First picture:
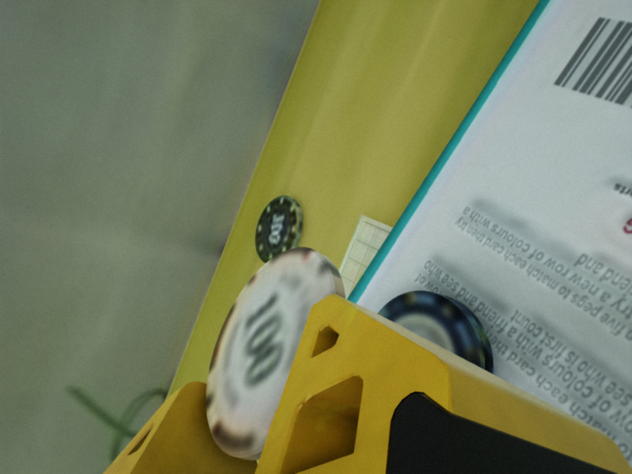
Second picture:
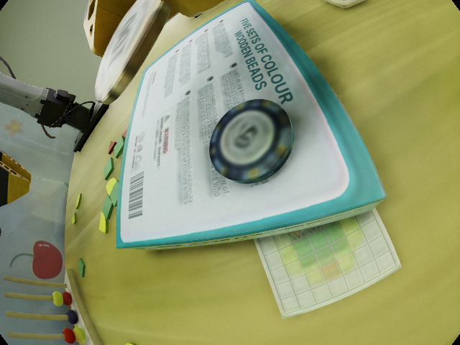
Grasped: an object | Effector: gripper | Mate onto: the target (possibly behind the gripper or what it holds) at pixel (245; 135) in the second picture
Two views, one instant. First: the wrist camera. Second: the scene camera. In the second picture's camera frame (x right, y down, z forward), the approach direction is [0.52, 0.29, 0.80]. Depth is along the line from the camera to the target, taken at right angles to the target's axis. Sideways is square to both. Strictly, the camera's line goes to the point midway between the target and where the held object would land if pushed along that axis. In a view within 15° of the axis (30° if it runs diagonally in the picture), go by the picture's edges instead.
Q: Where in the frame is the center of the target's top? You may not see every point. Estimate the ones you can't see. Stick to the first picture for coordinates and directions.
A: (413, 360)

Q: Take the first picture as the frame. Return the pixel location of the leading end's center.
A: (276, 347)

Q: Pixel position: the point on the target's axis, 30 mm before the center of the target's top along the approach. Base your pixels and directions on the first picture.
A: (339, 352)

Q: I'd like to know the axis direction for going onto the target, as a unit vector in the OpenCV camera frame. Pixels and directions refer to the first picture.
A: [0.73, 0.23, 0.64]

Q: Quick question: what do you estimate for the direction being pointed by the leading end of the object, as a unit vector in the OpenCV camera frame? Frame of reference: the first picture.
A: [0.76, 0.43, 0.49]

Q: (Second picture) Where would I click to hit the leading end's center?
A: (131, 41)

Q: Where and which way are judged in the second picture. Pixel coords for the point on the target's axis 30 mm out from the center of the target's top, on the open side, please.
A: (202, 94)

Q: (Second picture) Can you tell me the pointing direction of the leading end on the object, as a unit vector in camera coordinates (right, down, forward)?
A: [0.58, 0.05, 0.81]

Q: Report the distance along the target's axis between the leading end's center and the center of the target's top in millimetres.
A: 56.9 mm

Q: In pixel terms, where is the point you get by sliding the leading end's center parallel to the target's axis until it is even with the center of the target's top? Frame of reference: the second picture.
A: (232, 126)

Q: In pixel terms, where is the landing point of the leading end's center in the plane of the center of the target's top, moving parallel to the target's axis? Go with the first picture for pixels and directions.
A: (443, 364)

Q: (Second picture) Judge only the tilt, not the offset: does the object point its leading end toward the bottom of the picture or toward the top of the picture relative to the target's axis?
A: up

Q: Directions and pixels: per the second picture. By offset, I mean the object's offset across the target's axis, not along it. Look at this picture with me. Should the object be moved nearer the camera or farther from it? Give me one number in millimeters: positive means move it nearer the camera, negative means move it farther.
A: +9.6 mm

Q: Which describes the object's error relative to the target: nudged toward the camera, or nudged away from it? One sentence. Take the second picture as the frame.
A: It's nudged away from the camera.

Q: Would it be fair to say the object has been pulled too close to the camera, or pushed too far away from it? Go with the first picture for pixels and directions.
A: pulled

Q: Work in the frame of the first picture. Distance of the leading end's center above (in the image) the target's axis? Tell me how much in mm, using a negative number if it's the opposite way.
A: -0.3

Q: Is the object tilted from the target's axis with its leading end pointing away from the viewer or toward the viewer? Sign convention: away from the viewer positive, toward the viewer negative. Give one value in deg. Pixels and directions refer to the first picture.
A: -6.0

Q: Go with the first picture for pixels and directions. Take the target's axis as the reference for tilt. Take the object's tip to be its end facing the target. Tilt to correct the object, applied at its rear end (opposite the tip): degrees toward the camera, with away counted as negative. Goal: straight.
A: 6.0°
